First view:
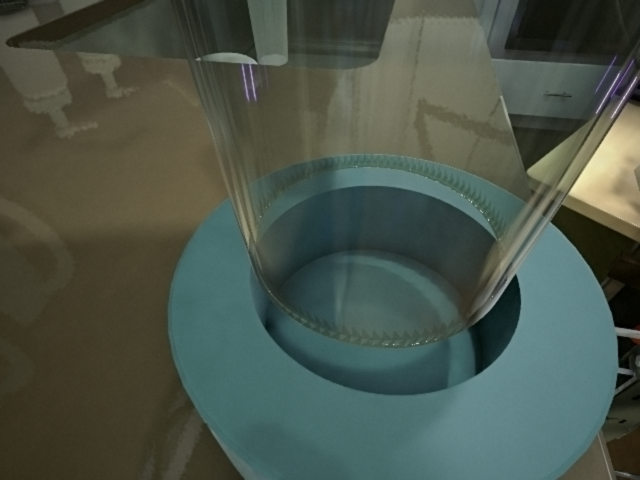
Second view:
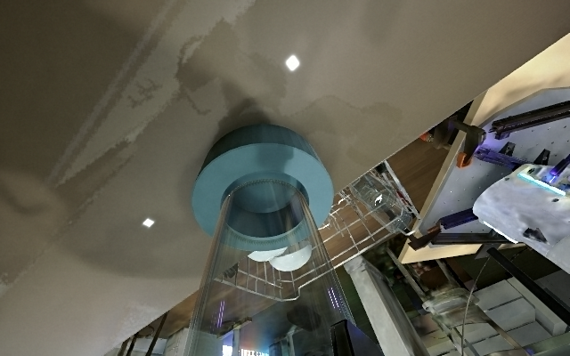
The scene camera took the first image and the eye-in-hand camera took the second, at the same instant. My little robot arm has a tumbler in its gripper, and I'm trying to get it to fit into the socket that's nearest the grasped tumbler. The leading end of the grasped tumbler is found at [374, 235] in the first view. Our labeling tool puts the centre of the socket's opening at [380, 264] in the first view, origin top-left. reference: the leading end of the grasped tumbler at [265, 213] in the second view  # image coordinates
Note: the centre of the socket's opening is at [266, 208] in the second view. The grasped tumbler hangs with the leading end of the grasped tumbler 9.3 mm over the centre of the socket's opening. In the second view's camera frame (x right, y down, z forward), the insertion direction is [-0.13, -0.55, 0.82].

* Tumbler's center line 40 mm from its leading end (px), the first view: [392, 82]
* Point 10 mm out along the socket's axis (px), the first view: [384, 238]
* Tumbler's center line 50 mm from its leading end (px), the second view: [269, 276]
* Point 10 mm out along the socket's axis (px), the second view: [266, 216]
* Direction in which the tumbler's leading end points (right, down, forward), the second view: [-0.13, -0.55, 0.83]
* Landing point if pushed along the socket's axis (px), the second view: [264, 205]
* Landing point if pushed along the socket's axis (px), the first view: [371, 259]
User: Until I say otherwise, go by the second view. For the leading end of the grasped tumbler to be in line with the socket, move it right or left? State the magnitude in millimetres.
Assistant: Right, 1 mm
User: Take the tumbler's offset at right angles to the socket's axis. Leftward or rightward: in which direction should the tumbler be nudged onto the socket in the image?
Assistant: Rightward
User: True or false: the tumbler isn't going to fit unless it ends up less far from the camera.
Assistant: False
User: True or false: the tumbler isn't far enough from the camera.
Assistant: True
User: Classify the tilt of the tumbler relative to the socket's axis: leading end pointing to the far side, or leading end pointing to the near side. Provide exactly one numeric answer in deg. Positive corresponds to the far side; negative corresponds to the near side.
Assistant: 0
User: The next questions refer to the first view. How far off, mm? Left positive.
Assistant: 3 mm
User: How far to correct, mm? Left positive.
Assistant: -3 mm
